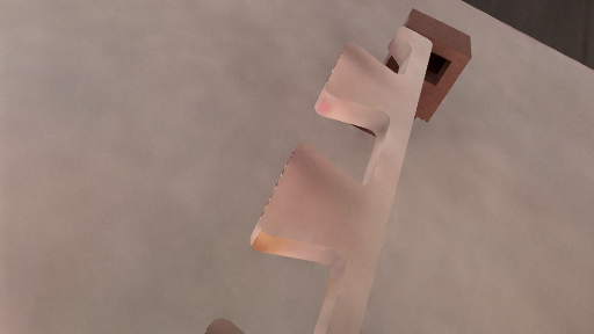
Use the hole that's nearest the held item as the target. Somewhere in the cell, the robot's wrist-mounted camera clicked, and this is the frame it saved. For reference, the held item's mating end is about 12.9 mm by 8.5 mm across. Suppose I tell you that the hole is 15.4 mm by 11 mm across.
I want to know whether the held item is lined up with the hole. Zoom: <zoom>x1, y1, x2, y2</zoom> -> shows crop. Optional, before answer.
<zoom>350, 0, 490, 140</zoom>
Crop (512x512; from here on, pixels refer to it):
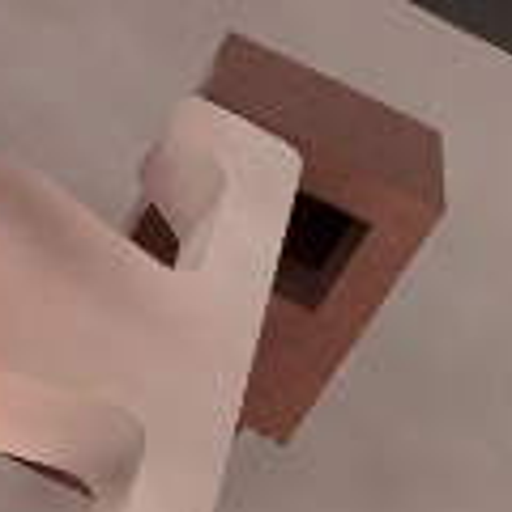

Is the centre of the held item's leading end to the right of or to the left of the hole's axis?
left
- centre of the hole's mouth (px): [276, 237]
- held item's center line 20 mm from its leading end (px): [184, 273]
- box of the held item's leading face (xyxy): [144, 89, 303, 216]
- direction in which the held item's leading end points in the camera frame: [0.33, -0.71, 0.62]

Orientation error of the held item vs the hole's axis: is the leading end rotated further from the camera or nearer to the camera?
nearer

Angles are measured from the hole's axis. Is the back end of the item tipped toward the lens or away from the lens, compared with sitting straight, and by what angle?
Away from the lens, 15°

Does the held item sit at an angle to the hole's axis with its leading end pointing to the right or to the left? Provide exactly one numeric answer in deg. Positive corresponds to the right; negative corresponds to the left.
2

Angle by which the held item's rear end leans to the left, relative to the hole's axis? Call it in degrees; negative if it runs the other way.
2
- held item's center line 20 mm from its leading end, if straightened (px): [202, 222]

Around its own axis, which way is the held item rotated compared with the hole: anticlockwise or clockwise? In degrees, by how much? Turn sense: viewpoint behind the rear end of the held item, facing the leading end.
3° clockwise

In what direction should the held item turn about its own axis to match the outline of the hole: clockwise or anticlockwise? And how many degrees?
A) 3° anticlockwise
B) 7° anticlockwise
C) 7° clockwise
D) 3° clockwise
A
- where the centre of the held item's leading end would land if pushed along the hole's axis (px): [229, 127]
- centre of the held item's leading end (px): [222, 154]

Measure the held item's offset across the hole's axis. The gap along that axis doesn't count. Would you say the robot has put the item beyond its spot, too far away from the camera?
No
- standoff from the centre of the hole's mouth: 9.1 mm
